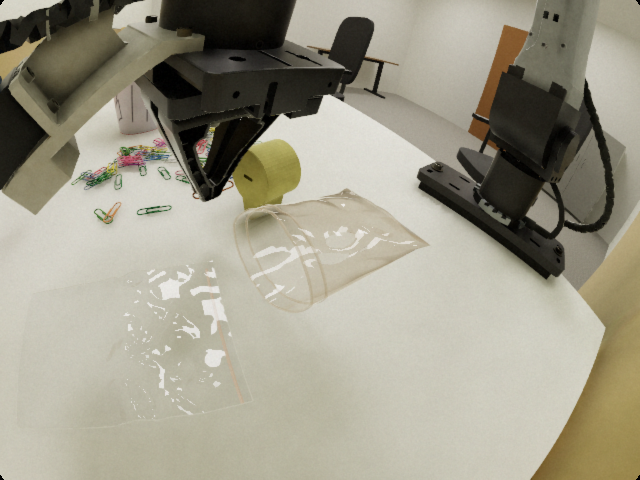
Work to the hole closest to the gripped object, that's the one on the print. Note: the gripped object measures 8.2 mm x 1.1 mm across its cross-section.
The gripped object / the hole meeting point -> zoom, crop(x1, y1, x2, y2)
crop(190, 120, 290, 220)
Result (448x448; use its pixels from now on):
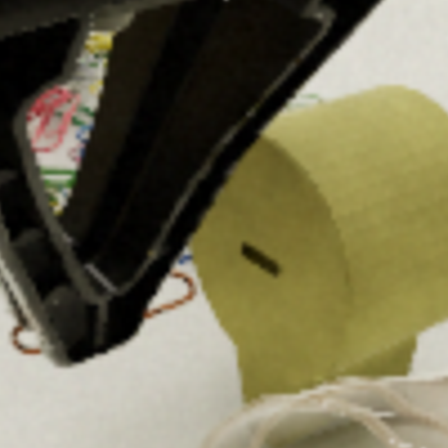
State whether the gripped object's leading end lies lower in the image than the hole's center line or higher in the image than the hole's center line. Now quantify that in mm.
Higher, 1.1 mm
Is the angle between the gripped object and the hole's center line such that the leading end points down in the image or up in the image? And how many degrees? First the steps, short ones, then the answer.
Leading end at (191, 279)
30 mm back along its center line: (23, 344)
If it were straight, that would be at (23, 350)
The difference has a component of 5.4 px up in the image
At about 6.97 px/mm, that's 5.4 / 6.97 = 0.8 mm
Its tail end leans asin(0.8 / 30) = 2° that way, so its leading end points down in the image
Final answer: Down, 2°
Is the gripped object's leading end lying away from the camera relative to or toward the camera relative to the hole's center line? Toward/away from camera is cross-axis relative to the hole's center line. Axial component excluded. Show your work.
Leading end at (191, 279), hole at (260, 259)
Gap along the axis ≈ 11.0 mm
Pushed straight in, it lands at (248, 257)
Its miss has a component of 10.8 px away from the camera
Scale that way ≈ 3.37 px/mm
Offset = 10.8 / 3.37 = 3.2 mm
Final answer: Away
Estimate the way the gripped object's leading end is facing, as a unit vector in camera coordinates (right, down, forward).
[0.63, -0.41, 0.66]
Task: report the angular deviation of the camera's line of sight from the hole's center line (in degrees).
58°
